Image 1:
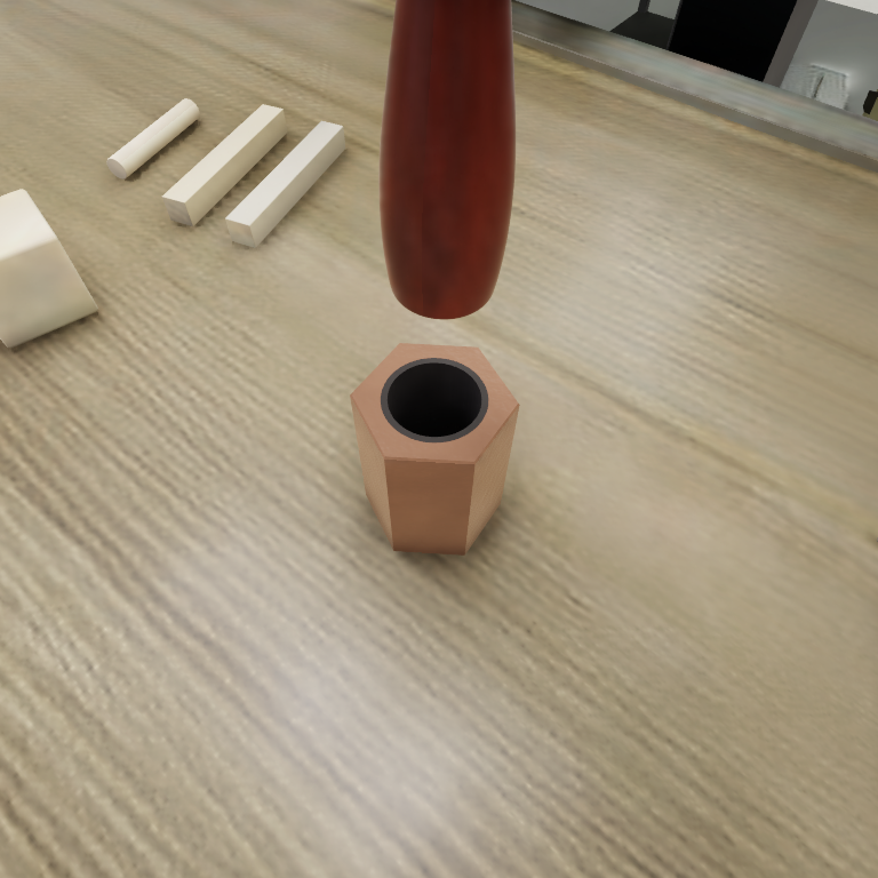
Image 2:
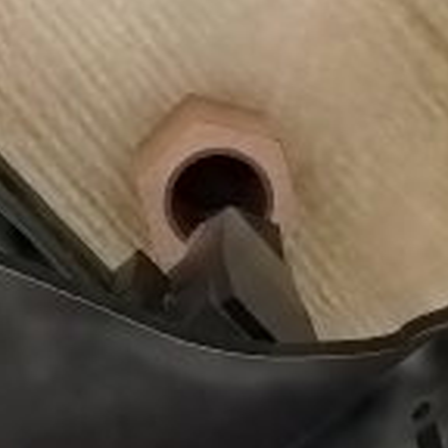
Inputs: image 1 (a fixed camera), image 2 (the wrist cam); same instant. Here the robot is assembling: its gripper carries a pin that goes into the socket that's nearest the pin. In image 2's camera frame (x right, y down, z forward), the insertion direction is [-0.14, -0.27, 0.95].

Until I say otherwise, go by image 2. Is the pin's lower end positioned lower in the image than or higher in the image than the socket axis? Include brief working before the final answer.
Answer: Leading end at (231,257), socket at (218,201)
Gap along the axis ≈ 33.3 mm
Pushed straight in, it lands at (220,216)
Its miss has a component of 15.1 px down in the image
Scale that way ≈ 4.79 px/mm
Offset = 15.1 / 4.79 = 3.2 mm
=> lower
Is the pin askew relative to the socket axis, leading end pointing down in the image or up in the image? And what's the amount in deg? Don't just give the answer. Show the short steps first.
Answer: Leading end at (231,257)
10 mm back along its center line: (235,273)
If it were straight, that would be at (234,272)
The difference has a component of 0.8 px down in the image
At about 5.62 px/mm, that's 0.8 / 5.62 = 0.1 mm
Its back end leans asin(0.1 / 10) = 1° that way, so its leading end points up in the image
=> up, 1°
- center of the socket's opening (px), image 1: (434,398)
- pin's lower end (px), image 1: (442,284)
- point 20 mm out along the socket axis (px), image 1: (435,329)
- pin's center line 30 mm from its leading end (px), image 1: (449,96)
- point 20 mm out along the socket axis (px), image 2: (224,223)
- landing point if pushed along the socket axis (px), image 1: (439,409)
